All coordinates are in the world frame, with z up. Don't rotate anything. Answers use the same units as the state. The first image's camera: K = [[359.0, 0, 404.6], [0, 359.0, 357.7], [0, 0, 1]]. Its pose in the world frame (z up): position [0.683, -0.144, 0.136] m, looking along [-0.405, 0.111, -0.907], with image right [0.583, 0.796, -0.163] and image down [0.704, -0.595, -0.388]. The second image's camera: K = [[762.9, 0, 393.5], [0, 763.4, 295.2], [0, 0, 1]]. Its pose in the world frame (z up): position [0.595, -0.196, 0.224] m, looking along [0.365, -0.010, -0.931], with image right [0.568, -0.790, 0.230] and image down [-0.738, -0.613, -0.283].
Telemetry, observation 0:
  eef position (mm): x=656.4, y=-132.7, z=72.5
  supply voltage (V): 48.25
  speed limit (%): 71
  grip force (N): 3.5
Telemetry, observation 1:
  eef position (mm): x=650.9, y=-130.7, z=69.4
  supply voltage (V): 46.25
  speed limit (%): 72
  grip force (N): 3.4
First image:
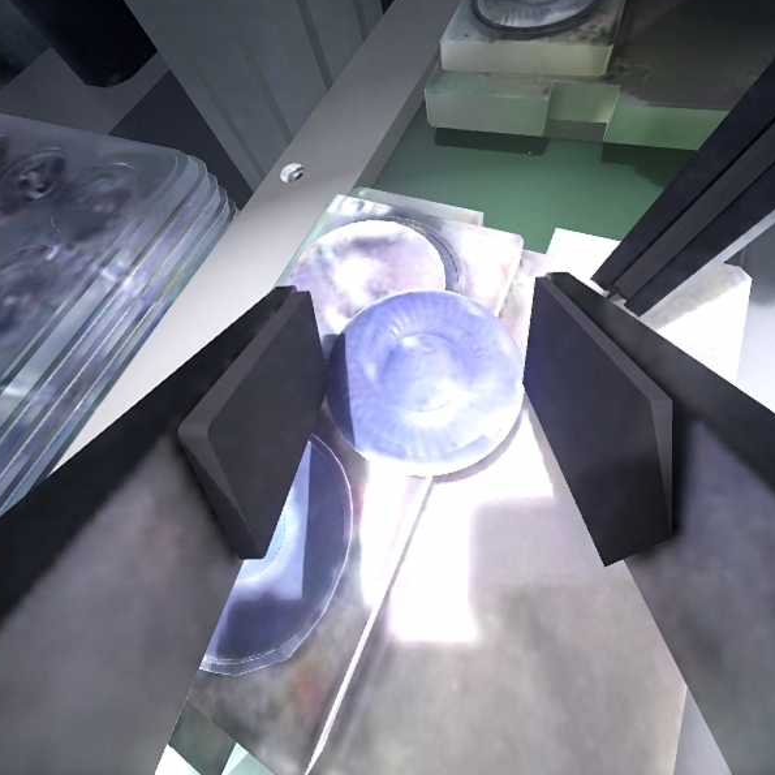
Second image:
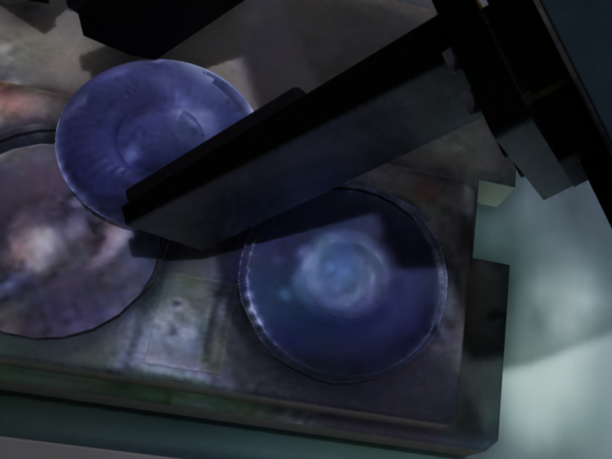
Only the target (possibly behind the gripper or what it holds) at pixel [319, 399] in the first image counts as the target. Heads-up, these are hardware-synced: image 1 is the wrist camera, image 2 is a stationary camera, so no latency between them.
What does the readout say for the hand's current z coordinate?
69.4 mm

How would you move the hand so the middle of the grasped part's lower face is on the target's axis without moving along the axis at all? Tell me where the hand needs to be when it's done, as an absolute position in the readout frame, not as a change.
x=638.6, y=-154.0, z=69.4

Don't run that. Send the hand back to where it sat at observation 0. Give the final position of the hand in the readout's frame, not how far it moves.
x=656.4, y=-132.7, z=72.5

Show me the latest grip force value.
3.4 N
